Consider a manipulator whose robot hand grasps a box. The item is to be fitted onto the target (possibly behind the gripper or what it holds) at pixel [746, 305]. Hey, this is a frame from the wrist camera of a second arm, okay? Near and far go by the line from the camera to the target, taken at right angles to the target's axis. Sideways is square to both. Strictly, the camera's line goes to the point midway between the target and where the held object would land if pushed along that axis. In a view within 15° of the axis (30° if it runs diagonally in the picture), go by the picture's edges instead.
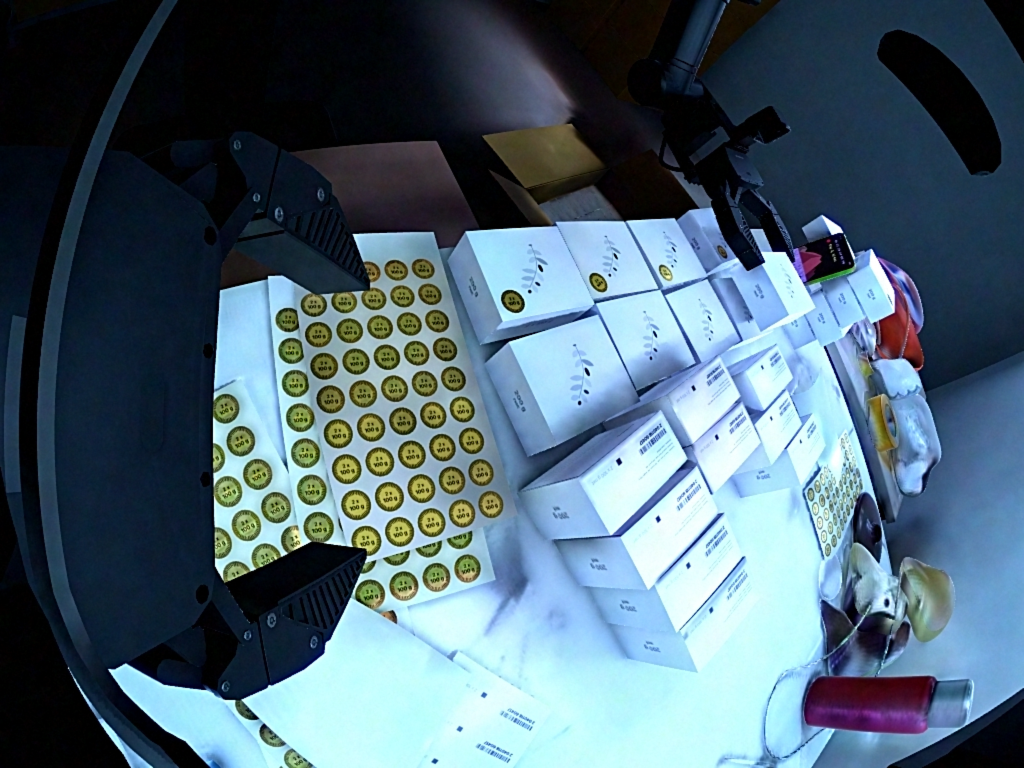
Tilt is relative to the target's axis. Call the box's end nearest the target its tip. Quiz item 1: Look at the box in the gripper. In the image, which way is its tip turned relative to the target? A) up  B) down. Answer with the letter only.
B
